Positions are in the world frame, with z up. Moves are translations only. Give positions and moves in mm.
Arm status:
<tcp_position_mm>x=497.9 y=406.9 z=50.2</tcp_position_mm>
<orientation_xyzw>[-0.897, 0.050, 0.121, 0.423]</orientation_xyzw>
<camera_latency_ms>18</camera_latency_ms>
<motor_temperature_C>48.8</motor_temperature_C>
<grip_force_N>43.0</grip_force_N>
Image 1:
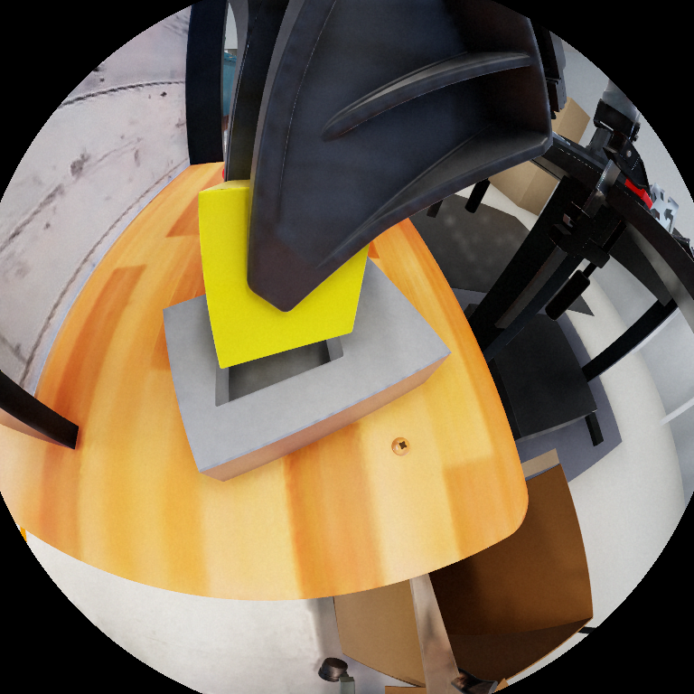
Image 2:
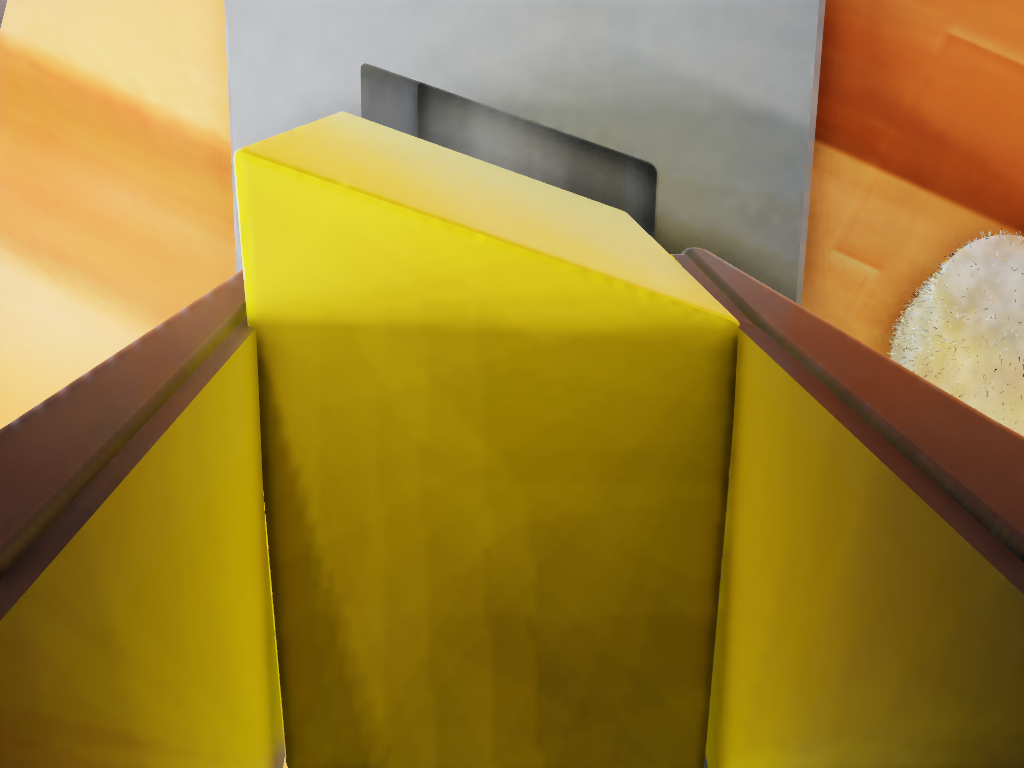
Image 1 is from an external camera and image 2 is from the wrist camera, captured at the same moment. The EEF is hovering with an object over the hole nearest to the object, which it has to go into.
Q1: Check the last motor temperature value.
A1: 48.8 C
